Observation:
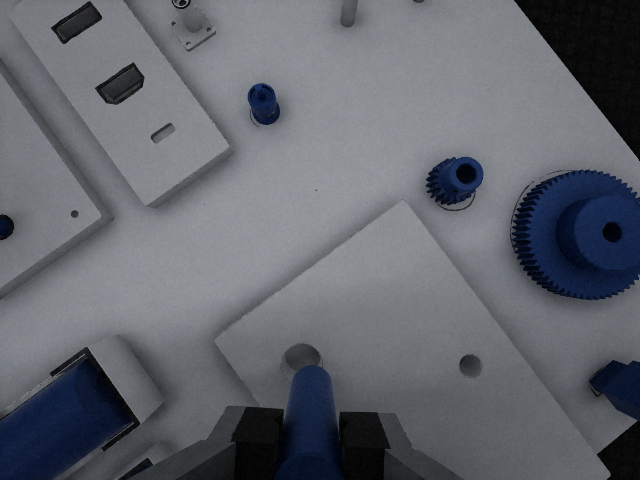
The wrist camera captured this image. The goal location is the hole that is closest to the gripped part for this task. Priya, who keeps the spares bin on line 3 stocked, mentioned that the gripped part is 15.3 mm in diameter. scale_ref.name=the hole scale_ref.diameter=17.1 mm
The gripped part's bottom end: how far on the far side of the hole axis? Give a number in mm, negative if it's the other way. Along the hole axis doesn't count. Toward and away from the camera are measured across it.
1

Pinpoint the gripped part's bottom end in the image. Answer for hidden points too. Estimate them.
(311, 385)

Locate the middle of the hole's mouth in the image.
(301, 364)

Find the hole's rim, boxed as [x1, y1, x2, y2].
[281, 343, 322, 385]

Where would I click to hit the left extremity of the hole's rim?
(281, 363)

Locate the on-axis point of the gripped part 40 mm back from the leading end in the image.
(309, 461)

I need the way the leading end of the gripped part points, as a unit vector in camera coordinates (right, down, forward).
[-0.01, 0.05, 1.00]

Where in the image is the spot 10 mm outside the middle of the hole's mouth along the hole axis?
(300, 374)

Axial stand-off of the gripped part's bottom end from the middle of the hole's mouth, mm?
16 mm

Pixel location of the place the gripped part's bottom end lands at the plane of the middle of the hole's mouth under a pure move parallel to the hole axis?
(312, 368)

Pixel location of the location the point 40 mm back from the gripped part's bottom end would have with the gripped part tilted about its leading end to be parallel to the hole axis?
(310, 460)

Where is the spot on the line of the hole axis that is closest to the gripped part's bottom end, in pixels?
(300, 381)

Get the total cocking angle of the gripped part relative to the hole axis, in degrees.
0°
